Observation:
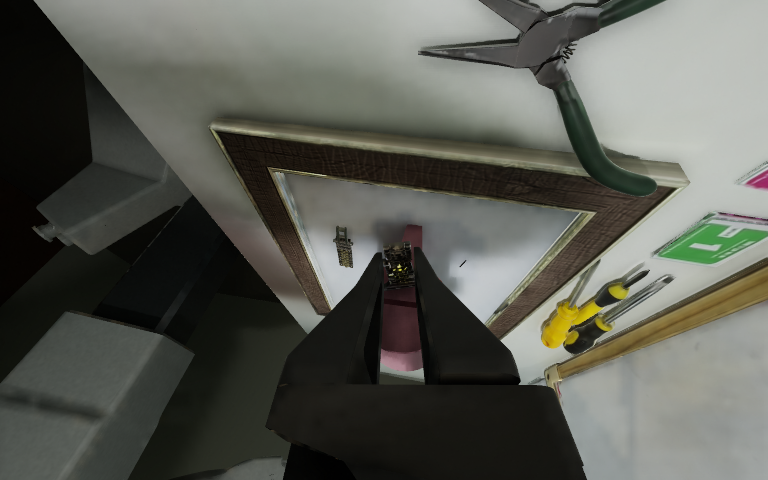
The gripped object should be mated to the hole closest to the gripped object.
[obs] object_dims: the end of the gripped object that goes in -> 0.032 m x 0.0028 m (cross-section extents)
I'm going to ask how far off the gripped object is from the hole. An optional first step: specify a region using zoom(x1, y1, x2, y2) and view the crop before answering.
zoom(340, 210, 470, 340)
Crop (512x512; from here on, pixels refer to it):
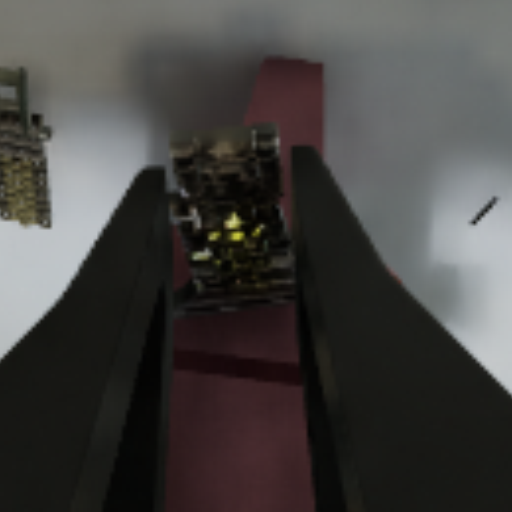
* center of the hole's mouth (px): (247, 368)
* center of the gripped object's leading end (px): (257, 302)
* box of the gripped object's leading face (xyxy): [155, 280, 366, 323]
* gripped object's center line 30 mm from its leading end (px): (214, 177)
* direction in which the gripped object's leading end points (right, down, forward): [0.24, 0.66, 0.71]
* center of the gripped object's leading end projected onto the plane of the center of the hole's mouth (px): (260, 336)
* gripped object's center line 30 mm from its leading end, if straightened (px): (250, 192)
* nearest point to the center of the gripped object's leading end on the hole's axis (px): (244, 335)

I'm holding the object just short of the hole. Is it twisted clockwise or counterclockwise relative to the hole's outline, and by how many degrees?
Counterclockwise, 11 degrees.

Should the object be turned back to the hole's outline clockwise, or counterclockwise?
clockwise

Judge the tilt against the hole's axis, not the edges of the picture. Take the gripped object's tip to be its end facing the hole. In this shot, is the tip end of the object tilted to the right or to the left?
It's tilted to the right.

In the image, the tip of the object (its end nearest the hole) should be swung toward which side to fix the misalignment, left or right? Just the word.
left

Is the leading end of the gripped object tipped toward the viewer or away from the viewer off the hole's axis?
toward

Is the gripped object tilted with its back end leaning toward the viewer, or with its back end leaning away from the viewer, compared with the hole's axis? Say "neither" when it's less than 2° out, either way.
away

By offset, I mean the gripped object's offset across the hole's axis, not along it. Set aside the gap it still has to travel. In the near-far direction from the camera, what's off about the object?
It's too far from the camera.

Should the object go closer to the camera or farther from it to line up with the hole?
Closer
